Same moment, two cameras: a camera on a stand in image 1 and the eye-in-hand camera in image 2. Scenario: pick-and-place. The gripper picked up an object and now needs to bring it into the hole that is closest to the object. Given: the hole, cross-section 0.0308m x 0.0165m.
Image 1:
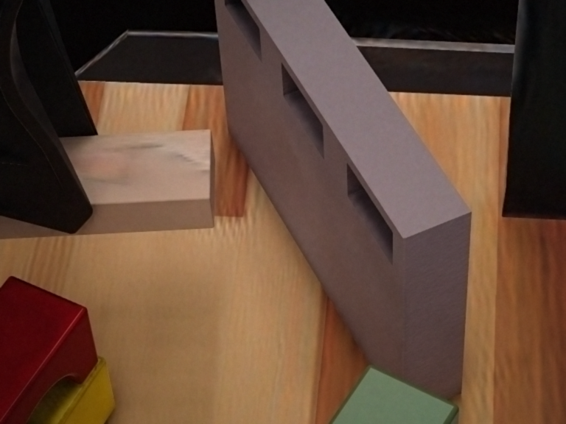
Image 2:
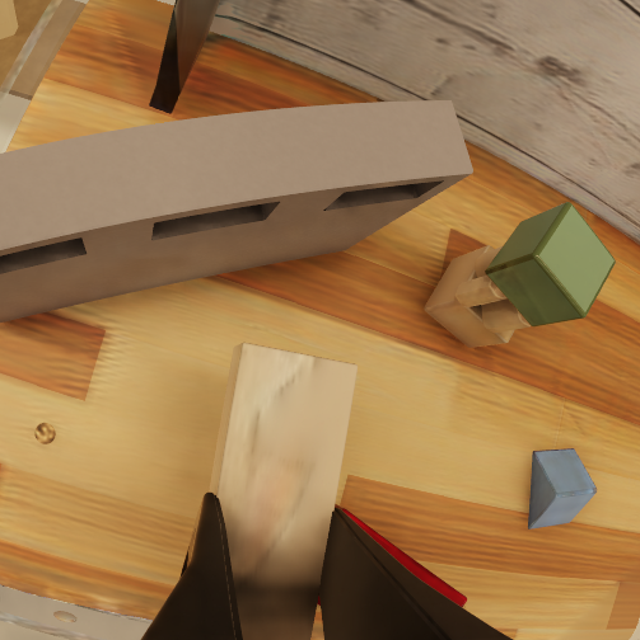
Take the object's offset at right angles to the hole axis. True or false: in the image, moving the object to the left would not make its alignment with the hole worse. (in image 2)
True
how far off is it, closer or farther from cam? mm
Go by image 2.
farther, 3.6 mm
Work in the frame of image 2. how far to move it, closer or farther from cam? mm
closer, 3.6 mm
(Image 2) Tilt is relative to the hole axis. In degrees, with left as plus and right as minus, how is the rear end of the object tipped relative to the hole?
+23°
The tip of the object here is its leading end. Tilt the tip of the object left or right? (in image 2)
Left
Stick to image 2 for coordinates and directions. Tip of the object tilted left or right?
Right
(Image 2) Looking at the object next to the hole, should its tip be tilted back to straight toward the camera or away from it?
Its tip should be tilted back toward the camera.
